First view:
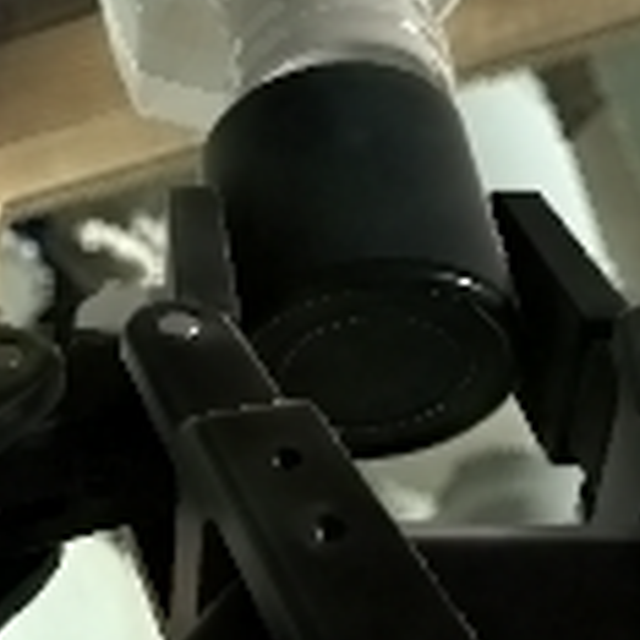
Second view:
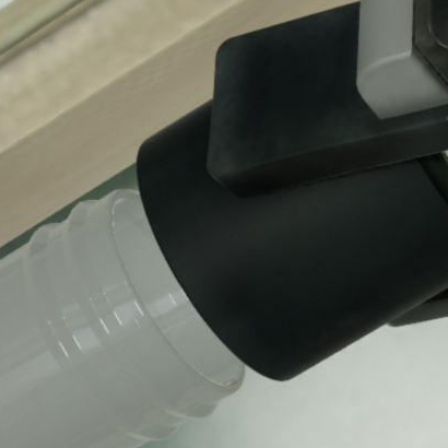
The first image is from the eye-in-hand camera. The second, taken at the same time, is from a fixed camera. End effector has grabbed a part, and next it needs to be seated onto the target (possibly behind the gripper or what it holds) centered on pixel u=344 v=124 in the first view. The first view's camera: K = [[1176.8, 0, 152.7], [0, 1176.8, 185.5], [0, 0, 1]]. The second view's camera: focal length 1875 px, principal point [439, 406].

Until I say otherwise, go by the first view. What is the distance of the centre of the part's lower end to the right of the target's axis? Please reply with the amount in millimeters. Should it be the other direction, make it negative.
-3
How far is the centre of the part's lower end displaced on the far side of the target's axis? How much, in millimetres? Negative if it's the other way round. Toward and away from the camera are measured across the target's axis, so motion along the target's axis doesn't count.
2
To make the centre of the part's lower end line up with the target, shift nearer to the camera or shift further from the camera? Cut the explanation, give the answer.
Nearer
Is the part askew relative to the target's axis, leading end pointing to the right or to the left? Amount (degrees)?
0°
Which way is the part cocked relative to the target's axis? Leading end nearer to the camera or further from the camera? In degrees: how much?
0°
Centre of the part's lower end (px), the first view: [332, 164]
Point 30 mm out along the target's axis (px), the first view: [371, 267]
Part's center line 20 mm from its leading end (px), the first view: [349, 260]
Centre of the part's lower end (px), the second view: [219, 260]
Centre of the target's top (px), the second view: [180, 289]
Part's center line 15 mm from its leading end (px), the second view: [303, 210]
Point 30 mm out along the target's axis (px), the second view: [350, 188]
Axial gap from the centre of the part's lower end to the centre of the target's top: 6 mm
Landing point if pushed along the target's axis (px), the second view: [184, 281]
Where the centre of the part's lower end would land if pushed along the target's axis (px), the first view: [327, 137]
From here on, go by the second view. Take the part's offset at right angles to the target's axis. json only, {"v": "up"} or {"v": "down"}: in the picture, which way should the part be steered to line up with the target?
{"v": "down"}
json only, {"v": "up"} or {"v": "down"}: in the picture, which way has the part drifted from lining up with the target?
{"v": "up"}
